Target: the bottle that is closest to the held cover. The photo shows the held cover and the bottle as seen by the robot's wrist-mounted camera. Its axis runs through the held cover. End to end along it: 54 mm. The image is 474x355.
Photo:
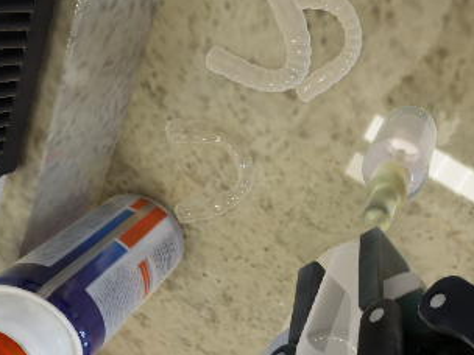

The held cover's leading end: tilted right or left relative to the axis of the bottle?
Left
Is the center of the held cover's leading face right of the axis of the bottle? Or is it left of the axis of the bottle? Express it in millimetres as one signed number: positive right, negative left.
-0.1
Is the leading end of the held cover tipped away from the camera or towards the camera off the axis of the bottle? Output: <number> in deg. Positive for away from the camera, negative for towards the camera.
+1
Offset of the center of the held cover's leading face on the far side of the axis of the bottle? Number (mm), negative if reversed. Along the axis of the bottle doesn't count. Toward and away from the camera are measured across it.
+3.4
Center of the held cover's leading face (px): [359, 266]
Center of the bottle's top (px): [375, 220]
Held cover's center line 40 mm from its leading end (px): [341, 332]
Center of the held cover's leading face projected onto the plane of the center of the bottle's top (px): [373, 227]
